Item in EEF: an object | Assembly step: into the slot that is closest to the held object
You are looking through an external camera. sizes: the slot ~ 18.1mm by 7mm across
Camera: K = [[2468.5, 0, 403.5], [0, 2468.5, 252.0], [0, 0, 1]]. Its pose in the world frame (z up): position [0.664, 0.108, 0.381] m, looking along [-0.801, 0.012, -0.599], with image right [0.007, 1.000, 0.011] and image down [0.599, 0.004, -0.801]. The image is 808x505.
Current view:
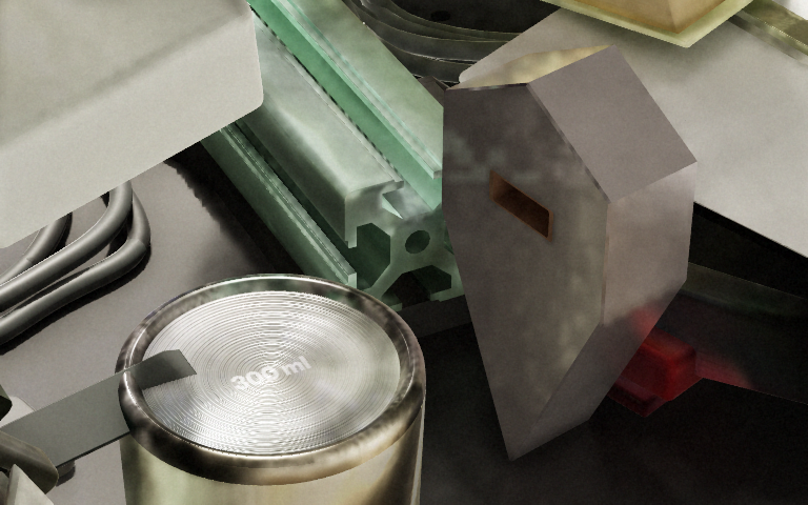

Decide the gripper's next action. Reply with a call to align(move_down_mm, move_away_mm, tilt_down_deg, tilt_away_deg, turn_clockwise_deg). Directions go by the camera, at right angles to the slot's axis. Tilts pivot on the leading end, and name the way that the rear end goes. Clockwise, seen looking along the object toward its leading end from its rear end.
align(-1.5, -4.7, -1, -1, -23)
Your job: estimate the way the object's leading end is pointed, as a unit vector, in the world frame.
[-0.62, 0.78, 0.03]
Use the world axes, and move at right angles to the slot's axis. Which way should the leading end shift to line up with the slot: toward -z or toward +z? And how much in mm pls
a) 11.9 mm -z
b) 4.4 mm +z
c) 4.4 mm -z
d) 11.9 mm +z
b
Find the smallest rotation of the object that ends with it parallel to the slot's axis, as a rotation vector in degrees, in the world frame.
[-1, -1, 0]
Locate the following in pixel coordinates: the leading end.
(193, 369)
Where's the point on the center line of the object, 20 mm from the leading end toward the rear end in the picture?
(108, 411)
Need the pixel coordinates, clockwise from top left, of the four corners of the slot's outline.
(493, 173), (549, 211), (547, 238), (492, 199)
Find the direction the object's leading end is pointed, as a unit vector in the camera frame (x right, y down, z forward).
[0.78, -0.39, 0.49]
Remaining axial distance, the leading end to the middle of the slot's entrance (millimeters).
83.6 mm
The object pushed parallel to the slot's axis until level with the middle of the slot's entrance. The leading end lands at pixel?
(512, 217)
